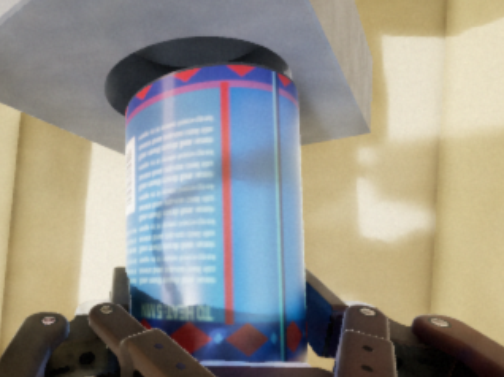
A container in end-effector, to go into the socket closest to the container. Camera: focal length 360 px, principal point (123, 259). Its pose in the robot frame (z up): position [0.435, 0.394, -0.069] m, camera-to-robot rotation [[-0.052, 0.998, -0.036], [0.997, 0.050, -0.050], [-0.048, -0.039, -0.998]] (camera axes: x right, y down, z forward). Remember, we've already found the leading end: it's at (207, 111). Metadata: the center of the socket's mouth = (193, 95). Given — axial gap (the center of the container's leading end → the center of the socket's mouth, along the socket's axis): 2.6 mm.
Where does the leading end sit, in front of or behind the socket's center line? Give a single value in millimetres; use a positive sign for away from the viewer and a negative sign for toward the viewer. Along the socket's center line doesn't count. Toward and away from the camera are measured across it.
9.7

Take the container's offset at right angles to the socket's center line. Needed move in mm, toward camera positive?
9.7 mm

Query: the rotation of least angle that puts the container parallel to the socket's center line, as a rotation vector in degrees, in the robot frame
[0, 2, -3]

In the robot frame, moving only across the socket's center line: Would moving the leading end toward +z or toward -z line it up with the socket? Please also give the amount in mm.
8.7 mm +z

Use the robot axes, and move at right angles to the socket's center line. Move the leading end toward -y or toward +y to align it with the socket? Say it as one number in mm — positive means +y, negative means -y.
-7.6

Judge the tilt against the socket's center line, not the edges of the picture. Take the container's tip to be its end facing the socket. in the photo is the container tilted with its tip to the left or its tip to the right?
left

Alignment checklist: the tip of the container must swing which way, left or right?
right

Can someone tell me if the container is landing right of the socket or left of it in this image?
It's landing right of it.

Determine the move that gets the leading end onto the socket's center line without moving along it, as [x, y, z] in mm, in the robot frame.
[0.0, -7.6, 8.7]

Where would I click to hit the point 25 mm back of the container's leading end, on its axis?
(208, 165)

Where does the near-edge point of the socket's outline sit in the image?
(193, 36)

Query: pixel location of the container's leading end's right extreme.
(294, 103)

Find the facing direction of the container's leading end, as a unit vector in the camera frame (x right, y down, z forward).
[0.00, -1.00, 0.07]

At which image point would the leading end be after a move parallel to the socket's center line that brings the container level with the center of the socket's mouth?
(207, 105)

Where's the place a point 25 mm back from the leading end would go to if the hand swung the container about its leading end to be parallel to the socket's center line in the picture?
(204, 166)
